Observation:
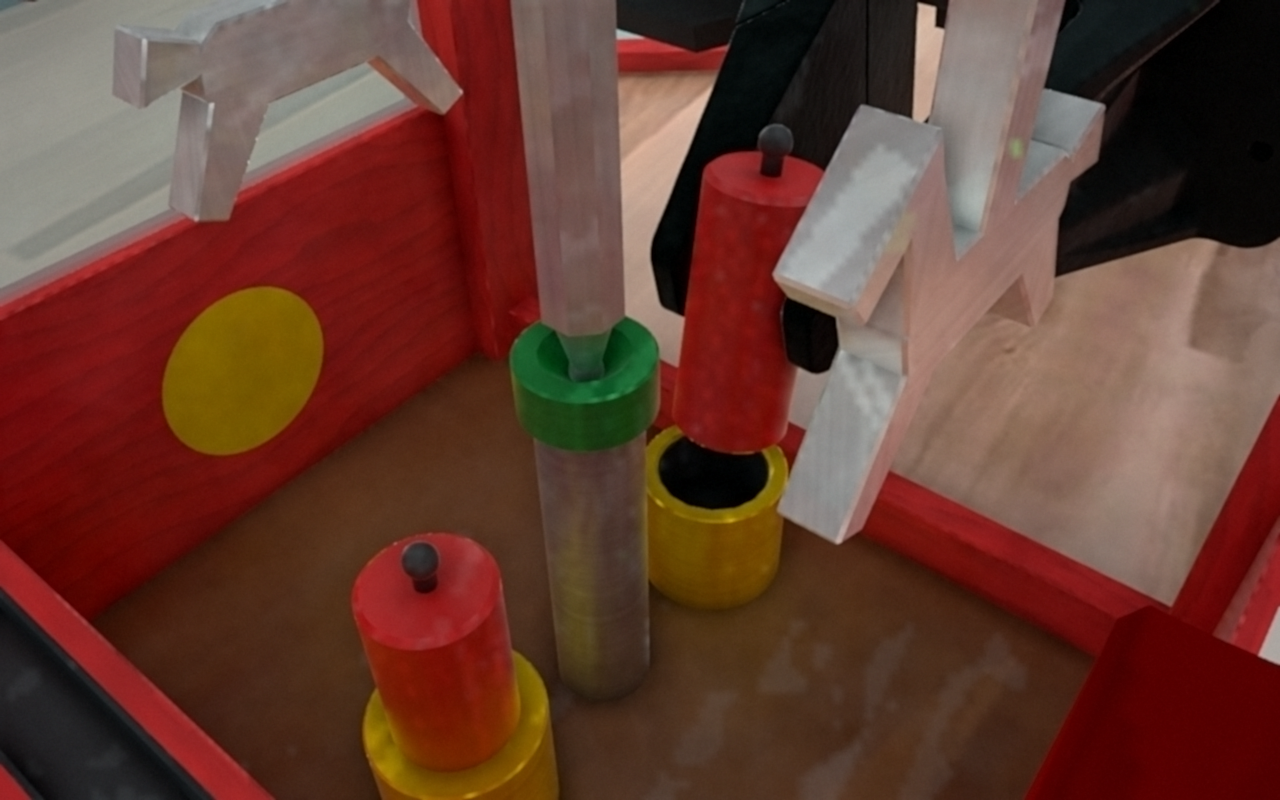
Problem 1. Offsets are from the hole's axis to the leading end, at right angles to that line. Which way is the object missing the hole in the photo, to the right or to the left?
It's missing it to the right.
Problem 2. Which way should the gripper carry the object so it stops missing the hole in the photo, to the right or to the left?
It should carry it to the left.
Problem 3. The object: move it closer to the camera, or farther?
Farther
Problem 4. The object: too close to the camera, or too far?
Too close
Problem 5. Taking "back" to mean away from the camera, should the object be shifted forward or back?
back
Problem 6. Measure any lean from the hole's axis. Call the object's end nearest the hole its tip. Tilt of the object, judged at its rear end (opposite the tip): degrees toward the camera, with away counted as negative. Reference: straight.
-9°
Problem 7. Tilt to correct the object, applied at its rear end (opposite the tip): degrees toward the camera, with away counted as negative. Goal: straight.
9°
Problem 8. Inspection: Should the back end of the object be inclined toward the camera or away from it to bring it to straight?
The back end should be inclined 9° toward the camera.
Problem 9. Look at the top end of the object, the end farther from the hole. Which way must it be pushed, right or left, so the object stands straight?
Left
